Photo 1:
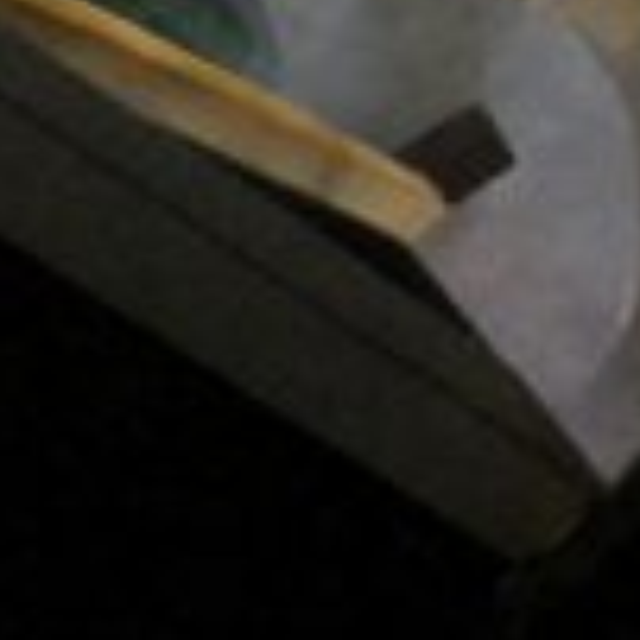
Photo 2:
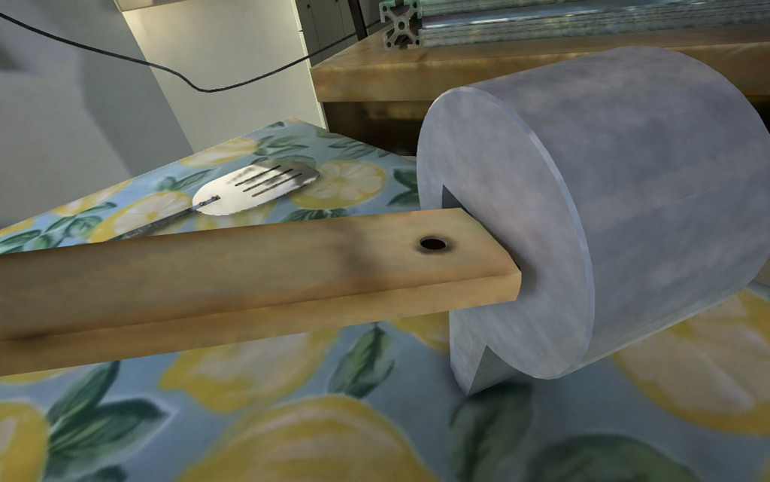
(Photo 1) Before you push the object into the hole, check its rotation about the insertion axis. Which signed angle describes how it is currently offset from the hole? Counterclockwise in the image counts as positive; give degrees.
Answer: +11.1°

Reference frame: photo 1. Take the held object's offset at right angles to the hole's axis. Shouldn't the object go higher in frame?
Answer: Yes

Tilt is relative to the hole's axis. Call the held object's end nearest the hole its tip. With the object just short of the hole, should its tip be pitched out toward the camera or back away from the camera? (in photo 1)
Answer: Out toward the camera

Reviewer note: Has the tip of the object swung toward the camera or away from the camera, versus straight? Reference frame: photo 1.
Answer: The tip has swung 12.0° away from the camera.

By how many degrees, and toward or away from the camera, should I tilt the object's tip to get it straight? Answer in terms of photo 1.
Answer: 12.0 degrees, toward the camera.

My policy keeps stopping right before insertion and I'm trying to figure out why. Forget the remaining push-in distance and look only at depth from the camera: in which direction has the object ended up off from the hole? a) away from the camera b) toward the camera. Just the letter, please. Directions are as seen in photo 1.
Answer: a
